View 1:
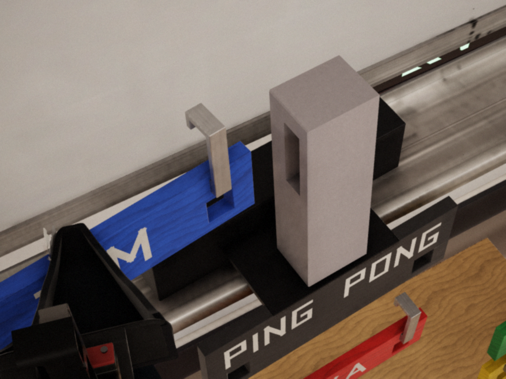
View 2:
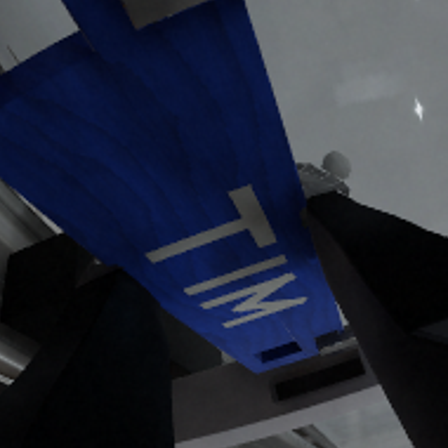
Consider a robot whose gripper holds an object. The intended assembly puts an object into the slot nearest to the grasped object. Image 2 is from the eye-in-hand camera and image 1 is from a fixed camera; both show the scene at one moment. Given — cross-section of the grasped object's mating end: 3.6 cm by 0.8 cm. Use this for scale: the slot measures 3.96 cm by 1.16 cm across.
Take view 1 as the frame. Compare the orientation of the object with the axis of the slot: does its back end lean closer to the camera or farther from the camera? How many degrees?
Closer, 3.1°
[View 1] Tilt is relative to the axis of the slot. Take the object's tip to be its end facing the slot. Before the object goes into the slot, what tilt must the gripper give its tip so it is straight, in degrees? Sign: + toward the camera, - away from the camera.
+3.1°
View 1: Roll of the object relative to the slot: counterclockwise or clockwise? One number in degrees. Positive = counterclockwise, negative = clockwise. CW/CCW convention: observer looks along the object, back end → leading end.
+0.4
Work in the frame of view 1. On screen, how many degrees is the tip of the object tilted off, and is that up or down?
3.4°, up
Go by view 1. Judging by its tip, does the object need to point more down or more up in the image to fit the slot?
down
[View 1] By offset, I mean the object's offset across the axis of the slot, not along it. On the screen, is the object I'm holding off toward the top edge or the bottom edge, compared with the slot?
top
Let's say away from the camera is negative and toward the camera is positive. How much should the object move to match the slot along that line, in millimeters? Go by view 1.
+4.6 mm
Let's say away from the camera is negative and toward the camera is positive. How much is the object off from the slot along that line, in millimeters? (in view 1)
-4.6 mm
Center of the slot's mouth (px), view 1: [292, 160]
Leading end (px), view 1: [247, 172]
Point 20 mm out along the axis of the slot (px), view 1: [253, 180]
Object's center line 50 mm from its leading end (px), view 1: [152, 231]
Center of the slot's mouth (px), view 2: [315, 375]
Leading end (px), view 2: [298, 349]
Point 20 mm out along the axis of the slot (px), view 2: [306, 362]
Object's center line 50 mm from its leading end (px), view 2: [265, 306]
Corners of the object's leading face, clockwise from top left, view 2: [250, 354], [341, 324], [348, 344], [255, 374]
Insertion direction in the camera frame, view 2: [0.21, 0.47, 0.86]
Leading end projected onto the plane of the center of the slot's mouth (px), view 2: [308, 363]
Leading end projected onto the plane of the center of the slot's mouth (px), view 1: [284, 153]
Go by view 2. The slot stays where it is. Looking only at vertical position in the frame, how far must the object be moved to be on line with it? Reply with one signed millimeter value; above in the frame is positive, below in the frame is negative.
-5.5 mm
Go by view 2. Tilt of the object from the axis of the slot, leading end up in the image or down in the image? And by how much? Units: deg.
Up, 4.3°
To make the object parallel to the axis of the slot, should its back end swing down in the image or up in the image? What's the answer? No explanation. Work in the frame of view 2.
Up
